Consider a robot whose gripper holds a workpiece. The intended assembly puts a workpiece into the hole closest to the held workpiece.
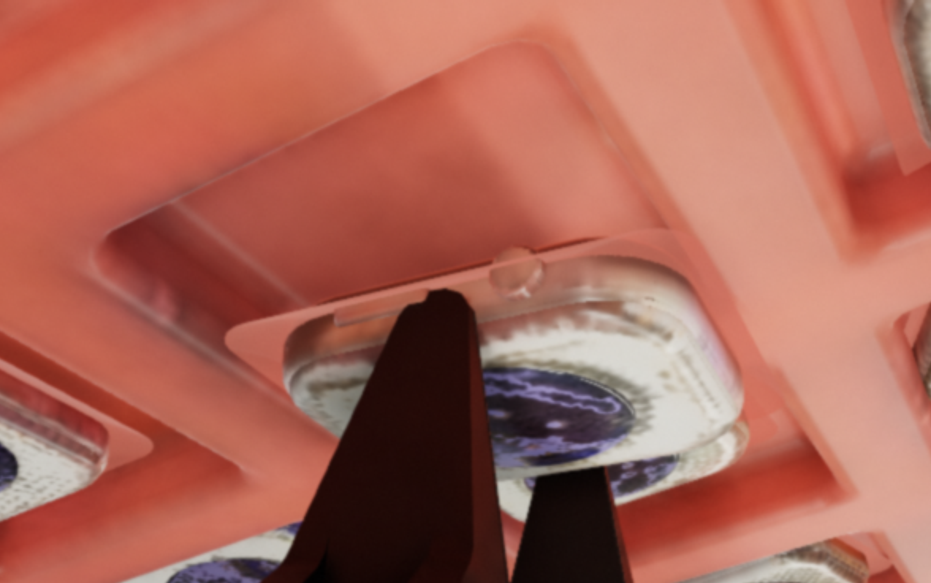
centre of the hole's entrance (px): (429,283)
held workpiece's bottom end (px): (515,342)
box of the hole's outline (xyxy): [62, 21, 737, 445]
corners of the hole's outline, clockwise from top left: (62,252), (543,21), (737,309), (358,445)
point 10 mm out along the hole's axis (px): (436,355)
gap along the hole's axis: 0.010 m
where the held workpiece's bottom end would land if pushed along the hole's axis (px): (505,272)
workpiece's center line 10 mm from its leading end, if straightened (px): (527,419)

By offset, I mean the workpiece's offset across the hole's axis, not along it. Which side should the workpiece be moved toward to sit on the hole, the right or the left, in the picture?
left

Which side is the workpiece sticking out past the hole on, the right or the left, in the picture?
right

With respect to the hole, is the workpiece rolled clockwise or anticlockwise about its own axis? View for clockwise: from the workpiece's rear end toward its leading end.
clockwise

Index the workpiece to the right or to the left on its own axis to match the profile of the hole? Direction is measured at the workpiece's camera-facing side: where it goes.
left

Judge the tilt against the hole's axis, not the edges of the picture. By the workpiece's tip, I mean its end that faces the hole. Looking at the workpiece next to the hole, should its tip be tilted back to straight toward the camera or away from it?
Its tip should be tilted back away from the camera.

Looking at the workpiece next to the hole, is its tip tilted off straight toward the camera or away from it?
Its tip is tilted off toward the camera.

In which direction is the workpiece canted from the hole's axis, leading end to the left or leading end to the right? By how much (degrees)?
right, 7°

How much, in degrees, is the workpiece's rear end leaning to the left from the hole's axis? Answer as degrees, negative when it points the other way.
+7

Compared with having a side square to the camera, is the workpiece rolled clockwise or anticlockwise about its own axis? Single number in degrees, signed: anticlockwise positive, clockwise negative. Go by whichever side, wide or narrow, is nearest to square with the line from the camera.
+23
